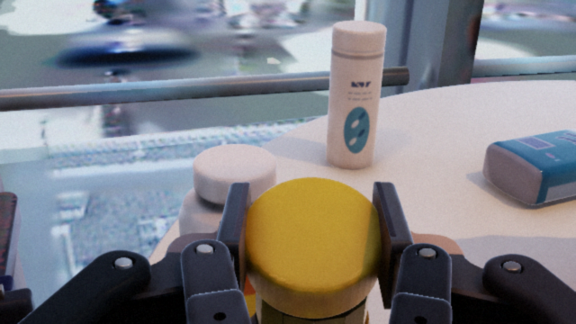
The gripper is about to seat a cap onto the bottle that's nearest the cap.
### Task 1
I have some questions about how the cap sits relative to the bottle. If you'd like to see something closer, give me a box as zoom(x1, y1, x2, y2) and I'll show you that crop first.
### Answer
zoom(190, 124, 390, 324)
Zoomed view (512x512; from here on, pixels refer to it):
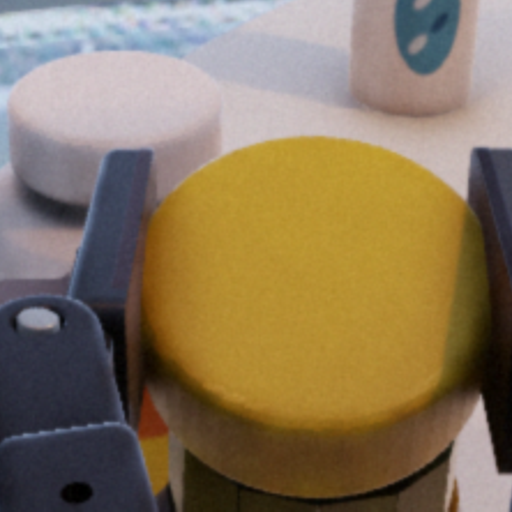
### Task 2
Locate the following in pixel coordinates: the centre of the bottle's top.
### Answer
(315, 403)
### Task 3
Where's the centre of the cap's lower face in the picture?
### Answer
(312, 346)
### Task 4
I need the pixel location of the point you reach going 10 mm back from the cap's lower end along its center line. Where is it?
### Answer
(314, 297)
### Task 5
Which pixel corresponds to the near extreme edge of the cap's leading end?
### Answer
(304, 503)
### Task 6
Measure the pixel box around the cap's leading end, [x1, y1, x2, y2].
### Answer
[141, 213, 484, 503]
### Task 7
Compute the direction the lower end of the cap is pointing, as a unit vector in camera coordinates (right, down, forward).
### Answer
[0.00, 0.69, 0.72]
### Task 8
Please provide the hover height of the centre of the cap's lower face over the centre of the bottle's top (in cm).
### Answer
0.83
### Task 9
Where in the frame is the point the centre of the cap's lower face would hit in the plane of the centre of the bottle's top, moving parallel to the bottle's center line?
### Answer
(309, 401)
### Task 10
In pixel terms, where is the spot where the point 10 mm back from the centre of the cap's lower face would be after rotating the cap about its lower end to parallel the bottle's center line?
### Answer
(315, 277)
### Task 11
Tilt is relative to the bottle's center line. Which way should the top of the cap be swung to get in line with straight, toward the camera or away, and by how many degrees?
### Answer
Away from the camera, 20°
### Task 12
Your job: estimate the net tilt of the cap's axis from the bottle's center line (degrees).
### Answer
20
